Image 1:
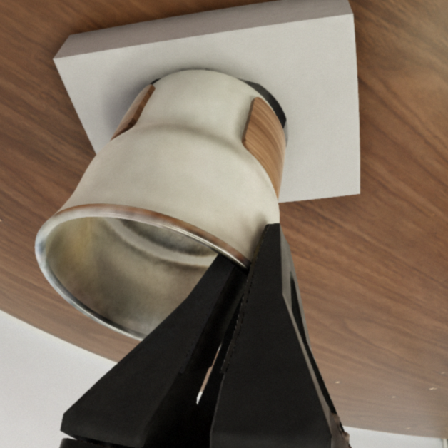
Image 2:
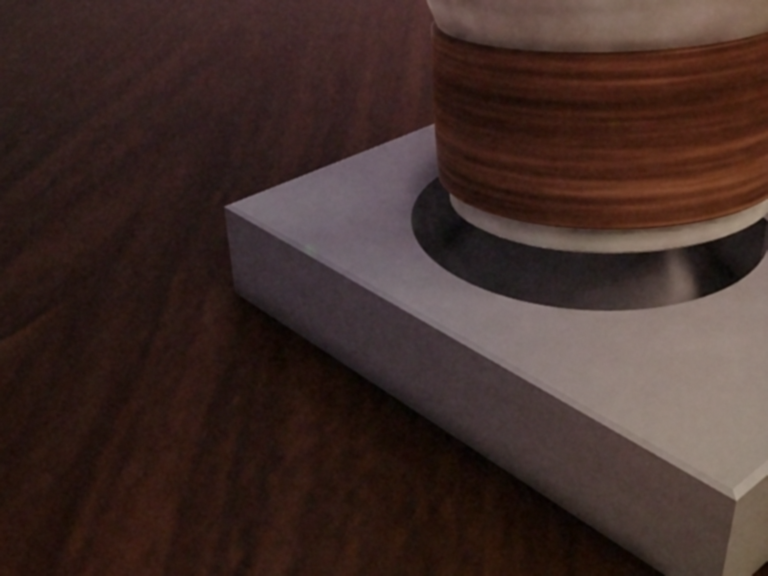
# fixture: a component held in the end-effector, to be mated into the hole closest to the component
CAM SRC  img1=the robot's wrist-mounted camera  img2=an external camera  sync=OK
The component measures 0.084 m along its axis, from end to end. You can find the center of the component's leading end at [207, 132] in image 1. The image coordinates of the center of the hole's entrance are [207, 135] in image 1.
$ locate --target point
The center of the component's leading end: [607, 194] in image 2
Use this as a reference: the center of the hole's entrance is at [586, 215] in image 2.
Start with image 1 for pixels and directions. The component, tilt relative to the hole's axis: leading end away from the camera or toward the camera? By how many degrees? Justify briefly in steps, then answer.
If it were straight, the component would be seen about 41° from end-on
It's seen about 41° from end-on
Its tail end leans 41 - 41 = 0°
=> 0°

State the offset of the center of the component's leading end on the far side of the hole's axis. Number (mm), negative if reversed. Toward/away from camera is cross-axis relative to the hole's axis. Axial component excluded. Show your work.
Image 1: leading end at [207, 132], hole at [207, 135]
Image 2: leading end at [607, 194], hole at [586, 215]
Let g be the gap along the axis, d the offset away from image 1's camera, and s the offset to the right in image 1
s ≈ -0.2 mm
In image 1 it looks -1.2 mm out along the axis: 0.66 g + 0.75 d = -1.2
In image 2 it looks 4.7 mm out along the axis: 0.89 g - 0.26 d - 0.39 s = 4.7
Solving: g = 3.8 mm, d = -4.9 mm
=> -4.9

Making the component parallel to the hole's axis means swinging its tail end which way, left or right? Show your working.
Leading end at [207, 132]
50 mm back along its center line: [177, 217]
If it were straight, that would be at [193, 221]
The difference has a component of 17.0 px left
At about 2.8 px/mm, that's 17.0 / 2.8 = 6.1 mm
Its tail end leans asin(6.1 / 50) = 7° that way, so its leading end points right
=> right
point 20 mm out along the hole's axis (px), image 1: [203, 166]
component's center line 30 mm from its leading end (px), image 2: [610, 47]
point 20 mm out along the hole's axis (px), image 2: [592, 125]
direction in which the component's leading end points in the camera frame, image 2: [0.07, 0.90, 0.42]
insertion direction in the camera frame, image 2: [0.03, 0.85, 0.53]
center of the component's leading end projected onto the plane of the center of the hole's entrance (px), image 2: [605, 210]
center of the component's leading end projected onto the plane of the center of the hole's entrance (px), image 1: [208, 126]
